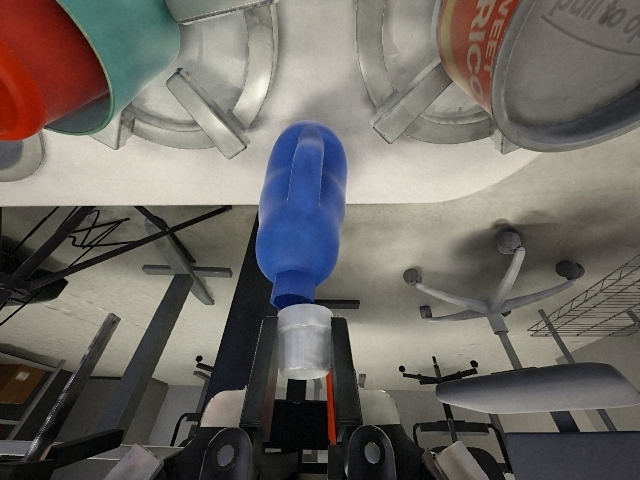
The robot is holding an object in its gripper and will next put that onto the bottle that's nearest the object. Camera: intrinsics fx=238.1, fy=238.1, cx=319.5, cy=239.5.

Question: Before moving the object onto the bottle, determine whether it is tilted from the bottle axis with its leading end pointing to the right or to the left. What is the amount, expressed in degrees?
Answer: 3° left
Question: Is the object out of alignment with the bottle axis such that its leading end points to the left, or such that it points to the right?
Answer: Left
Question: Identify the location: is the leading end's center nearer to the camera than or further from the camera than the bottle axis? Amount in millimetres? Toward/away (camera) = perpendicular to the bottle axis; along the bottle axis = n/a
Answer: 4 mm further
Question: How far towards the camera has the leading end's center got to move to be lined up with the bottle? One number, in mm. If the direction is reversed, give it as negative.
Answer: 4
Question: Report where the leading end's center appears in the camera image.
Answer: [305, 315]
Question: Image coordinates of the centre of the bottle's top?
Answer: [292, 303]
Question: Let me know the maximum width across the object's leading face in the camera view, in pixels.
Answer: 55
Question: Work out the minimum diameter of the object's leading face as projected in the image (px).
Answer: 23
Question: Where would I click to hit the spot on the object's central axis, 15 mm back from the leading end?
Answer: [304, 351]
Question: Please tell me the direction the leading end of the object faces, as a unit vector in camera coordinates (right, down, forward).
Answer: [-0.02, -0.75, 0.66]
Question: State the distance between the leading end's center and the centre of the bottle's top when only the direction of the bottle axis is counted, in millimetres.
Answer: 3
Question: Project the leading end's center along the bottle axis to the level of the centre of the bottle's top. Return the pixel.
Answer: [305, 308]
